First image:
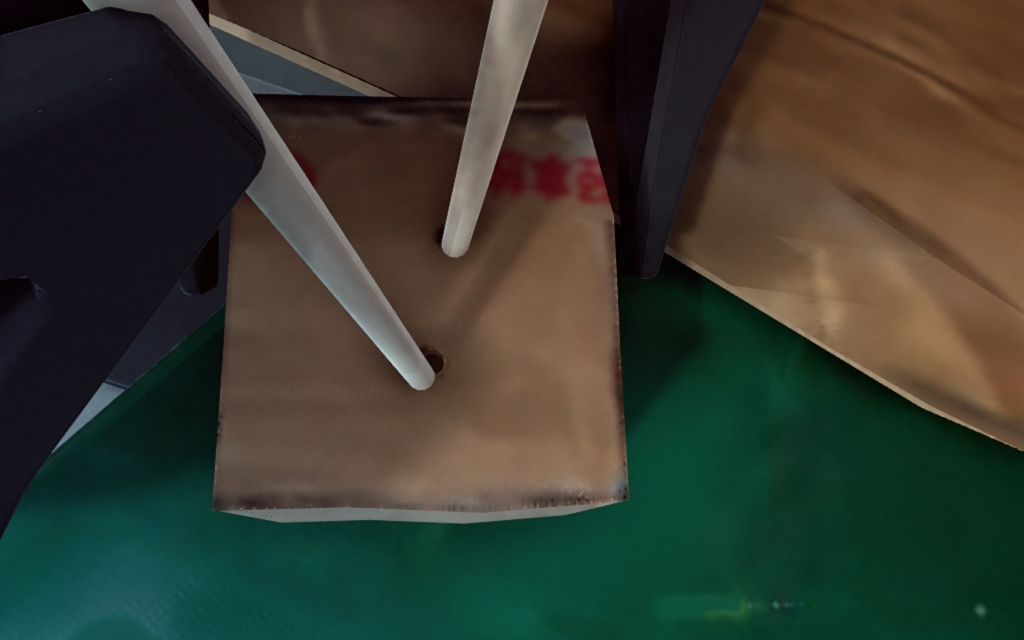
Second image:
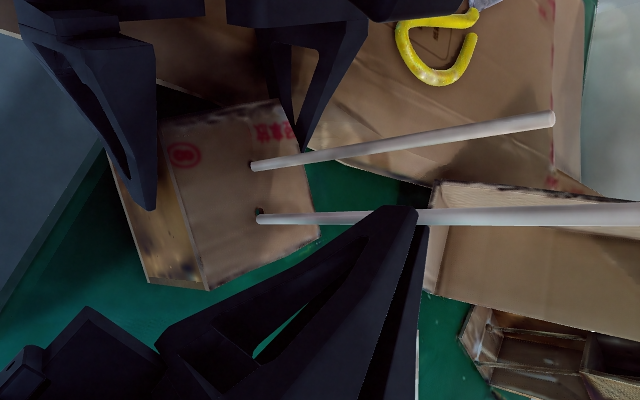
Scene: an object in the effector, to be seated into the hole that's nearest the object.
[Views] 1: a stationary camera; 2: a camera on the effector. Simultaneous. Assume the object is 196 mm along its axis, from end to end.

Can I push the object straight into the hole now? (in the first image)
No. Tilt the object's rear end 7° to the right and 2° toward the bottom of the picture, pivoting on its leading end. Shift the object 1.6 mm to the right and 3.0 mm toward the top of the picture. Then guide it straight in.
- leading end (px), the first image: [422, 377]
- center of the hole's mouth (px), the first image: [431, 362]
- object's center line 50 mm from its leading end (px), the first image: [358, 292]
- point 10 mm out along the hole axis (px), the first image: [430, 351]
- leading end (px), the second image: [259, 219]
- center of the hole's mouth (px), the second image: [259, 212]
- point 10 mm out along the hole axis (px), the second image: [271, 212]
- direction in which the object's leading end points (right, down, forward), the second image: [-0.57, 0.04, 0.82]
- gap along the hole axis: 0.8 mm
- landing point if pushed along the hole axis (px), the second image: [258, 219]
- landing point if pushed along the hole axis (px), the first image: [422, 378]
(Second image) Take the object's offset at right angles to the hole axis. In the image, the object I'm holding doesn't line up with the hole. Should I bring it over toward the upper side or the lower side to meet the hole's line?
upper
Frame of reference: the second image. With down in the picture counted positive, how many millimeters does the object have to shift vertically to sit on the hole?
-3.3 mm
